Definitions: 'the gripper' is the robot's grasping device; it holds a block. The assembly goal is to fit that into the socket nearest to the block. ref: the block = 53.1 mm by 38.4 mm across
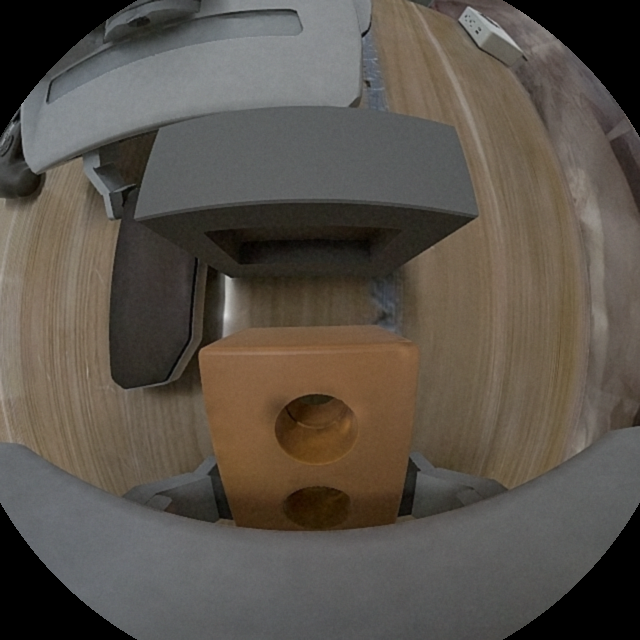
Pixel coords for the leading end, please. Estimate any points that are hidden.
x=309, y=334

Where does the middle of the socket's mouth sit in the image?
x=303, y=248

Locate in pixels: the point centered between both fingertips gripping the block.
x=314, y=475

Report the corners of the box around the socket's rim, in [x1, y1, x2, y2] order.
[201, 229, 403, 264]

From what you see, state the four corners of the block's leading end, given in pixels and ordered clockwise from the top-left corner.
x=195, y=347, x=240, y=327, x=380, y=324, x=421, y=342

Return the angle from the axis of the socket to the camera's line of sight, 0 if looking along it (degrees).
73

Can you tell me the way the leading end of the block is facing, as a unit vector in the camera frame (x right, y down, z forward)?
[-0.02, -1.00, -0.09]

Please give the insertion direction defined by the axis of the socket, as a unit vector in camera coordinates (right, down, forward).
[-0.01, -1.00, 0.02]

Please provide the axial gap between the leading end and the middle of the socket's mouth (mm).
28

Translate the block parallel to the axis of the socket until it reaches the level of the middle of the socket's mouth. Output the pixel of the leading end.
x=308, y=240

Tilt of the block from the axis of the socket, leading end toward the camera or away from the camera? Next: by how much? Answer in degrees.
6° toward

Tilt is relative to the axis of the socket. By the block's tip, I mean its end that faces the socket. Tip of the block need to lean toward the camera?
No

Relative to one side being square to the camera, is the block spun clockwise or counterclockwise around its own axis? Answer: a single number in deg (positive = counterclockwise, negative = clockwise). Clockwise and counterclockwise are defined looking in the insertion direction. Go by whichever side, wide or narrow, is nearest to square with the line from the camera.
1

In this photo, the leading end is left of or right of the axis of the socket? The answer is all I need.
right

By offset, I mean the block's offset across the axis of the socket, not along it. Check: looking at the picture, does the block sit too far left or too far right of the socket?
Too far right

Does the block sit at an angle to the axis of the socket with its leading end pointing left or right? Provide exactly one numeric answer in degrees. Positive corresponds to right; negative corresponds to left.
-1

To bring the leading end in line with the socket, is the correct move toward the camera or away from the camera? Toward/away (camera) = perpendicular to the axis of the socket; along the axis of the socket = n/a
away

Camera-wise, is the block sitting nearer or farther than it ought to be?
nearer

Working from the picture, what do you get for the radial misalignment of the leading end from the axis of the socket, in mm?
9
